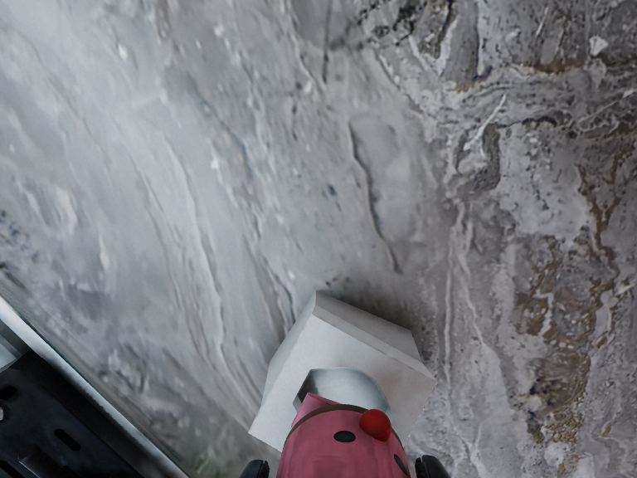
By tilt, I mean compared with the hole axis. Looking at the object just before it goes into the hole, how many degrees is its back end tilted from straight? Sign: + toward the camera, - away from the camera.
-8°
